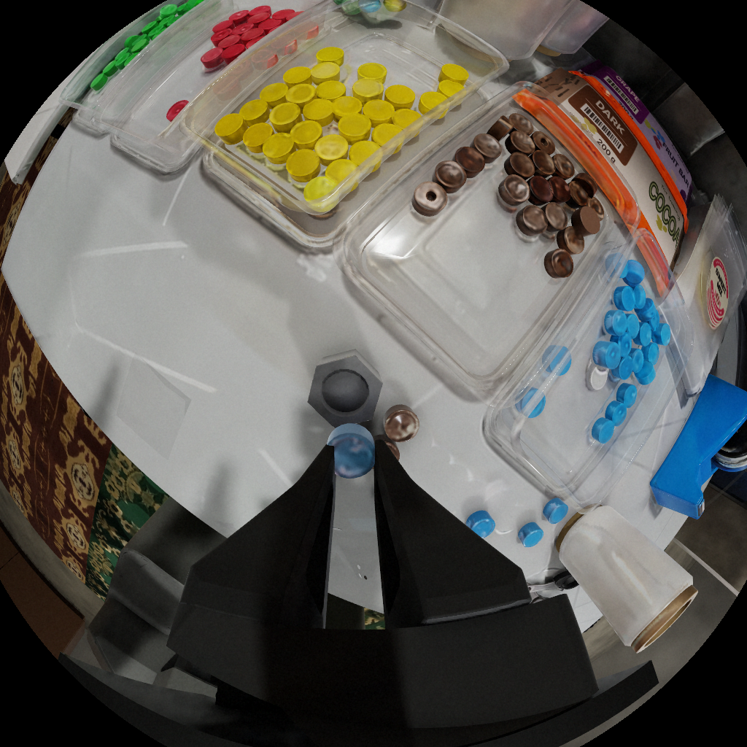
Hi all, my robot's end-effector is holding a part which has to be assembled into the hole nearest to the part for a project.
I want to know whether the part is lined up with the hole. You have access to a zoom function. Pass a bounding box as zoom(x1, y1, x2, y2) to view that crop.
zoom(270, 340, 440, 510)
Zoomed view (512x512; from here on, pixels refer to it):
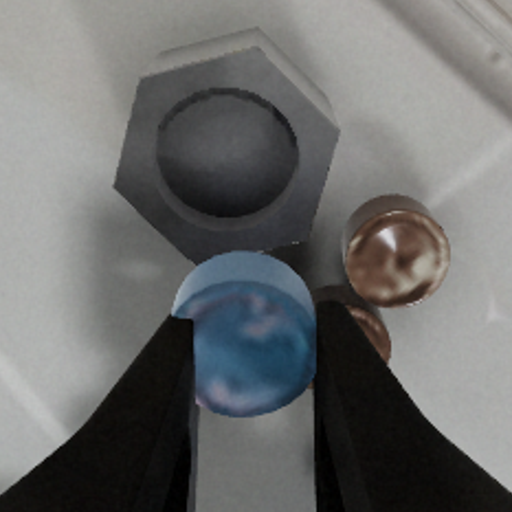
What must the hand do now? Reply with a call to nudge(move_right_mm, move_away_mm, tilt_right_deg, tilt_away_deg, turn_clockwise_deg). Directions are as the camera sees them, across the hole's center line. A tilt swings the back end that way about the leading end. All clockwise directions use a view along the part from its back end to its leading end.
nudge(-4.9, -15.6, 0, 0, 0)
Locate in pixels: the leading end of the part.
(244, 314)
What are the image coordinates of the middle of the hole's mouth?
(224, 161)
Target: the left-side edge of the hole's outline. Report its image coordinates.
(150, 153)
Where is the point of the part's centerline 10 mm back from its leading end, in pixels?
(242, 347)
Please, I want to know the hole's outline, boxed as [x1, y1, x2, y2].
[150, 87, 299, 231]
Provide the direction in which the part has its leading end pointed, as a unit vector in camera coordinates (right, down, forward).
[-0.05, -0.19, 0.98]
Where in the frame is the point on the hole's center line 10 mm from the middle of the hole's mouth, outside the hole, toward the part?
(221, 178)
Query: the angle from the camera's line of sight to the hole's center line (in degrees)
14.8°
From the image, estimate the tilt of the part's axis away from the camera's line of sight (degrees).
24.7°
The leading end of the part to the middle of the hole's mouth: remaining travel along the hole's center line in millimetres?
Unclear from nearly end-on: about 19 to 33 mm. A look from the side would settle it.
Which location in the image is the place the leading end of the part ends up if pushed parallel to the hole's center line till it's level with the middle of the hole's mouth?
(246, 257)
